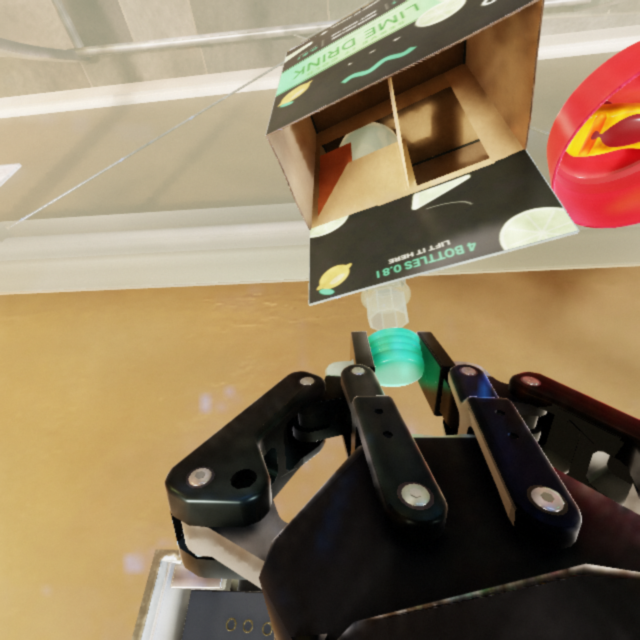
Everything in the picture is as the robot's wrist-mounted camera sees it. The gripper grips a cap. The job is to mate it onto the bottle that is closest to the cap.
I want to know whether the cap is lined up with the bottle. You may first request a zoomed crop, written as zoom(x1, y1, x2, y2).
zoom(320, 300, 440, 420)
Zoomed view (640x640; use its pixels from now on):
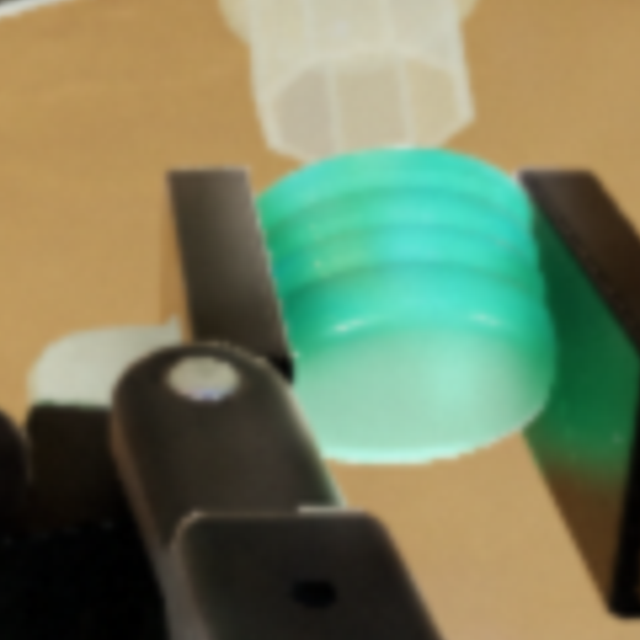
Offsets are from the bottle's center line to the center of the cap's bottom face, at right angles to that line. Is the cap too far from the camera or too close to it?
Too close to the camera, by 1.5 mm.
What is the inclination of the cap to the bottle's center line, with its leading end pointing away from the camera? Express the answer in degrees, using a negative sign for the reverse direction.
0.3
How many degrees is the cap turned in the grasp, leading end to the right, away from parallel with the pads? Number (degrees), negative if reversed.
-0.6
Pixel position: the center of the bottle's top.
(364, 109)
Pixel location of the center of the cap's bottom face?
(380, 228)
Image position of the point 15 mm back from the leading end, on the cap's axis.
(402, 379)
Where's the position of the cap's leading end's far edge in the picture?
(389, 305)
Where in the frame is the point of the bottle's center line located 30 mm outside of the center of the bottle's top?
(398, 397)
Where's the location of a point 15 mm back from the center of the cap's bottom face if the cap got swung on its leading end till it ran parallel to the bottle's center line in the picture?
(398, 380)
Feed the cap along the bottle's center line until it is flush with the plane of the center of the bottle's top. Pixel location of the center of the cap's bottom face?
(365, 99)
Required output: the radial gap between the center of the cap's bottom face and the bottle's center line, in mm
1.6 mm
